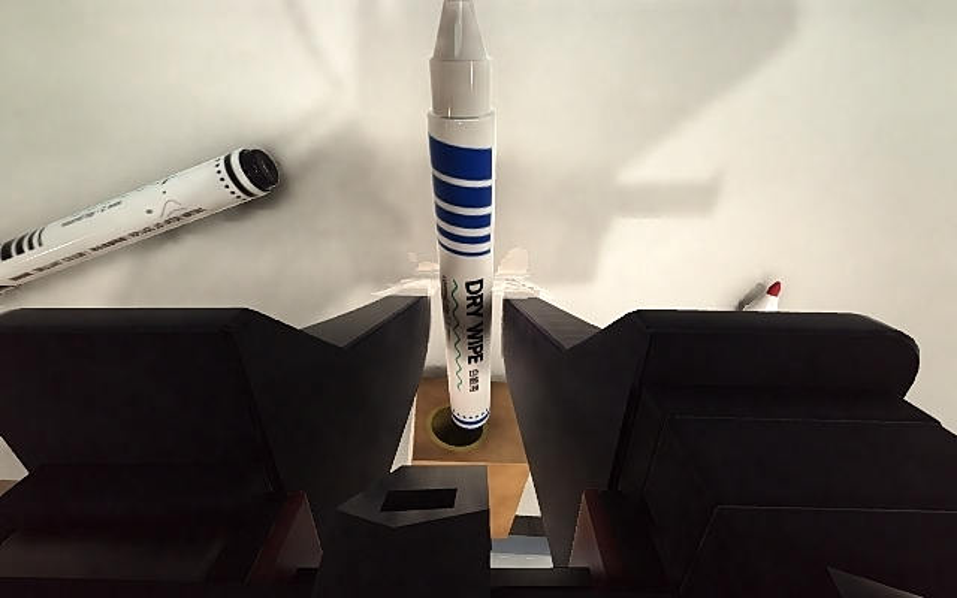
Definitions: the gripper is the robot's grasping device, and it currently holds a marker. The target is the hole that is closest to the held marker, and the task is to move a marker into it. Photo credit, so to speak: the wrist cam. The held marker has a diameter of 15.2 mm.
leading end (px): [470, 417]
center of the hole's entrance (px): [457, 425]
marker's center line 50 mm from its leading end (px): [467, 327]
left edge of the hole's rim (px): [431, 419]
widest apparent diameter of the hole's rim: 52 px
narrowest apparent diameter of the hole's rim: 39 px
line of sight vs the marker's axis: 32.8 degrees
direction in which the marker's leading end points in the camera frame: [0.00, 0.78, 0.63]
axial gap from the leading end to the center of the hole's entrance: 4.5 mm
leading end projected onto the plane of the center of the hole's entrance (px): [468, 426]
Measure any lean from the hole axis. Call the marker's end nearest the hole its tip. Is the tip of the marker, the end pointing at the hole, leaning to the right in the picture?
Yes
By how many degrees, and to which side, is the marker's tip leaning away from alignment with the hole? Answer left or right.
8.3 degrees, right
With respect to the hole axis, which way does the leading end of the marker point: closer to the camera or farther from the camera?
farther
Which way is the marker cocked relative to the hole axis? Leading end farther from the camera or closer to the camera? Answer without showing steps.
farther
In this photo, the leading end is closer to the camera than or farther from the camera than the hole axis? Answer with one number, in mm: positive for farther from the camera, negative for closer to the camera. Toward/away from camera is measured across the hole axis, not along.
0.9
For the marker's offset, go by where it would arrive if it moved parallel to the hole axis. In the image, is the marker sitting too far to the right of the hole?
Yes
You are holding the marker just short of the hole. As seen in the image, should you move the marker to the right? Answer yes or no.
No
